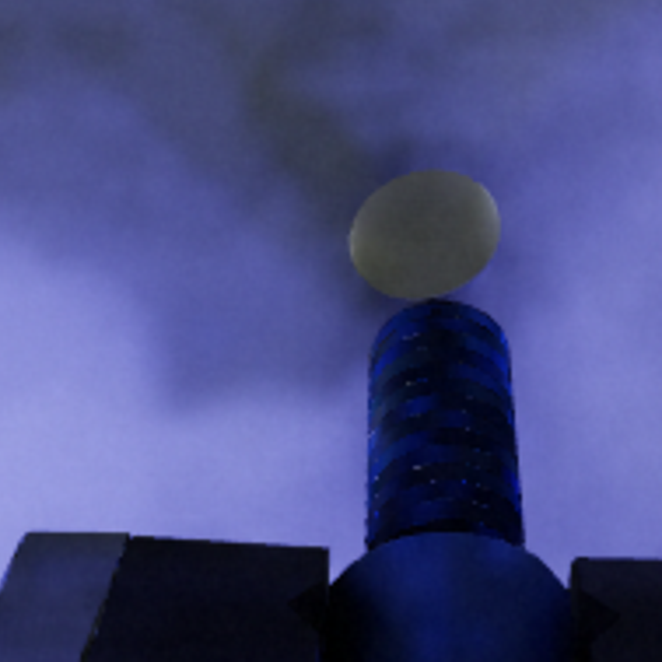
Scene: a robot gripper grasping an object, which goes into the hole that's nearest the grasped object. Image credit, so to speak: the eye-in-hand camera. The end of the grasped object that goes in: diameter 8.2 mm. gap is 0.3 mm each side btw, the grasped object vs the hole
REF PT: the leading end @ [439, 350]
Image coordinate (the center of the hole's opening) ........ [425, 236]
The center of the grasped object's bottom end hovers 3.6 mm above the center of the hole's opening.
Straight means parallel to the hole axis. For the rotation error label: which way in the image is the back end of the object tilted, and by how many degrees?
Left, 11°
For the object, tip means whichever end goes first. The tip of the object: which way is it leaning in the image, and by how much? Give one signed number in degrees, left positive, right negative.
-11°
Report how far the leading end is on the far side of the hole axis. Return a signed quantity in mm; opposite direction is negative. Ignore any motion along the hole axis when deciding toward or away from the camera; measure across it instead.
+5
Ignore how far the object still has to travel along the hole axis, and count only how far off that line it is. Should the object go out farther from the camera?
No
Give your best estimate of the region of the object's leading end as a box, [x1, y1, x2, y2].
[369, 293, 509, 404]
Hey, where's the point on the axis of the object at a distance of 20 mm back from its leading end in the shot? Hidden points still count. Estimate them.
[443, 625]
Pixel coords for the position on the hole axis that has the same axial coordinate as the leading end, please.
[437, 273]
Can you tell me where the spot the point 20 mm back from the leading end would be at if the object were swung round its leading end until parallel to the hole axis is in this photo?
[519, 613]
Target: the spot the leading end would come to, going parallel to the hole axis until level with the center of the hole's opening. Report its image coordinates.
[427, 312]
